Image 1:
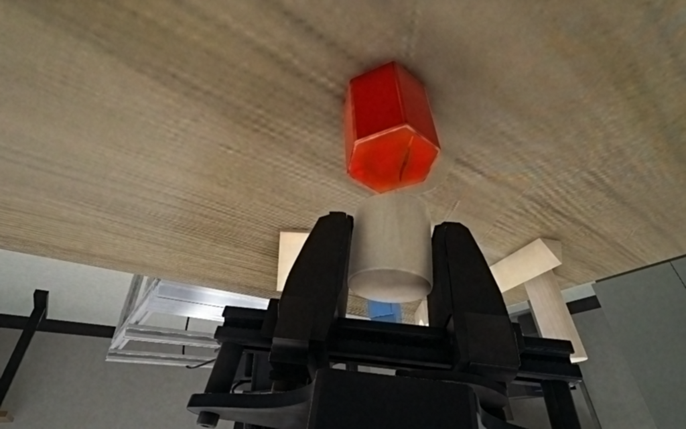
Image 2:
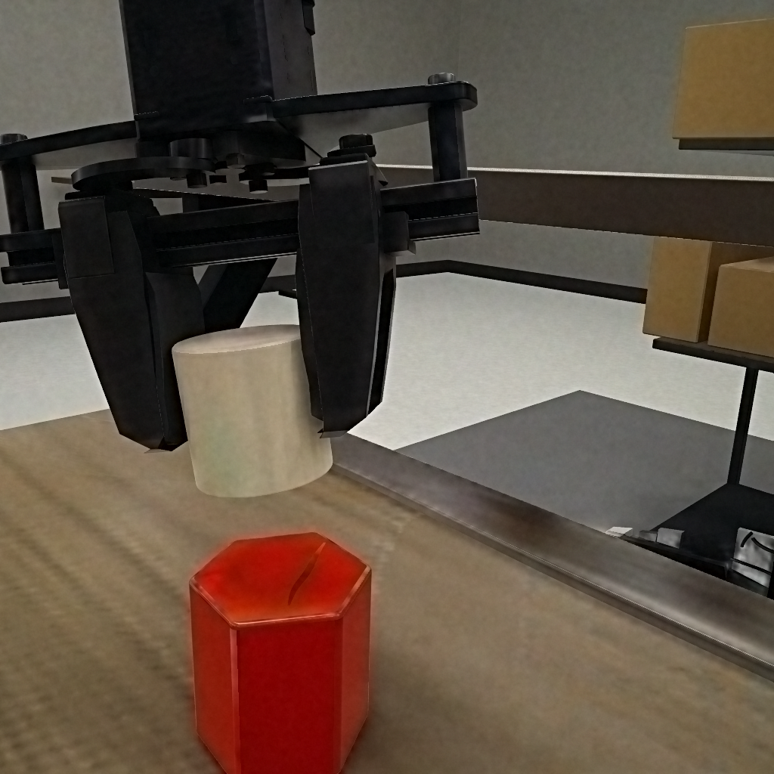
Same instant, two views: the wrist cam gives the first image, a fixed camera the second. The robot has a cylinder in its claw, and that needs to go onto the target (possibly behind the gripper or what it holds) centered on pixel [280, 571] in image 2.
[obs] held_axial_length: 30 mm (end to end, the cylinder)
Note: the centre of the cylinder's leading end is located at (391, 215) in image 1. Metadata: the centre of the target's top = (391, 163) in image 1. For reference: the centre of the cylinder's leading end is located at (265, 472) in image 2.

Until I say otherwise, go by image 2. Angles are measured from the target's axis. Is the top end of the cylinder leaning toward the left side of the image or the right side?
Left side
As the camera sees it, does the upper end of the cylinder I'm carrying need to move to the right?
Yes
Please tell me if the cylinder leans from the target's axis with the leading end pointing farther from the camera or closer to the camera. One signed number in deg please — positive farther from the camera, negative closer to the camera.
-4
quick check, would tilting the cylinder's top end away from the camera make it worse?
yes
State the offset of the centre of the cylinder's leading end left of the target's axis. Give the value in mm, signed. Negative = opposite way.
3
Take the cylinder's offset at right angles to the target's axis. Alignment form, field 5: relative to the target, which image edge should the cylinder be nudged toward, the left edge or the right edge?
Right edge
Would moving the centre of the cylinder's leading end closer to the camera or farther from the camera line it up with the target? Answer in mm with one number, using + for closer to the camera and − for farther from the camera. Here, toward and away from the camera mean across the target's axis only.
-1
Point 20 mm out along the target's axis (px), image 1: (397, 202)
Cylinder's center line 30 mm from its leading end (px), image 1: (388, 287)
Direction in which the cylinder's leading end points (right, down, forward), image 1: [0.12, -0.82, 0.56]
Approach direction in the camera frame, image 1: [-0.03, -0.84, 0.54]
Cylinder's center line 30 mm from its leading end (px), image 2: (243, 335)
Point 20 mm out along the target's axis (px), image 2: (279, 490)
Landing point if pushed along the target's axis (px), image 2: (267, 575)
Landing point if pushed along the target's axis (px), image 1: (385, 167)
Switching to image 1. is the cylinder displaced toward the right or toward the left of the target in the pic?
toward the left
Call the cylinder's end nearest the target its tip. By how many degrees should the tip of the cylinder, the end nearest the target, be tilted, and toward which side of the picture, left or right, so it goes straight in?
8° to the left
